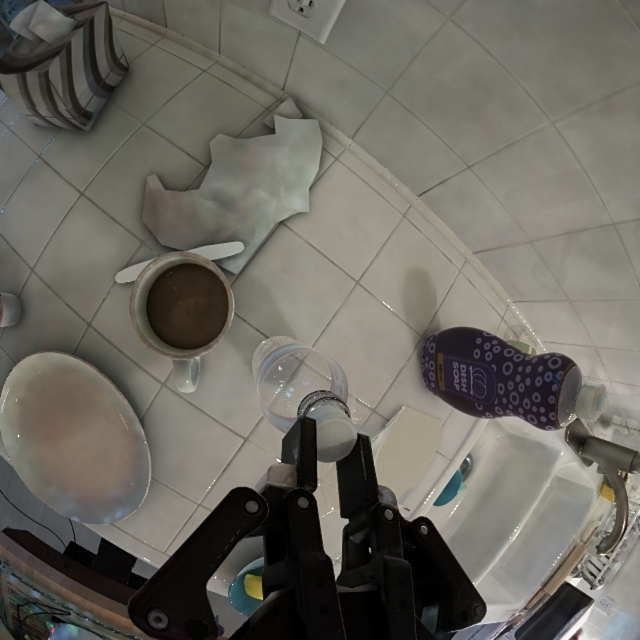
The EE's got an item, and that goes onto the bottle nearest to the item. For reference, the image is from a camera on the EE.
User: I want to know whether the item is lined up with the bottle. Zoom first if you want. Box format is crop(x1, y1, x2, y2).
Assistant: crop(290, 370, 390, 470)
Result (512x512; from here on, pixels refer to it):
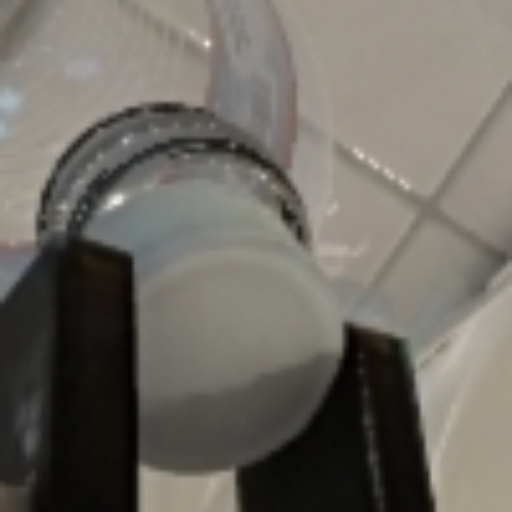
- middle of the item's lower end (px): [177, 302]
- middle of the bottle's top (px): [201, 272]
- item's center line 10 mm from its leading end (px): [208, 348]
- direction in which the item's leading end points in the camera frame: [-0.27, -0.11, 0.96]
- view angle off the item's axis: 31°
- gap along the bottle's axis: 3 mm
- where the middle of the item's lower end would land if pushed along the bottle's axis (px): [169, 291]

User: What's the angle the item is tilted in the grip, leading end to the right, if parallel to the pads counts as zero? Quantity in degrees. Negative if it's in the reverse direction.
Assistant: -1

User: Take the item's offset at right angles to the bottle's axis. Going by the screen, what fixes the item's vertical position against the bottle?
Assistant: Bring it higher

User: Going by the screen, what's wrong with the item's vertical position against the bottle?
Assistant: It's low

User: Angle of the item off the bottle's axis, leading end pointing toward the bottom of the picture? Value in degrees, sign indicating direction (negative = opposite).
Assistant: -5

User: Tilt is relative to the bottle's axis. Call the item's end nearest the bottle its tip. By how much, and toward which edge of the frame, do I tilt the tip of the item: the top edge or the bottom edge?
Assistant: 5° toward the bottom edge
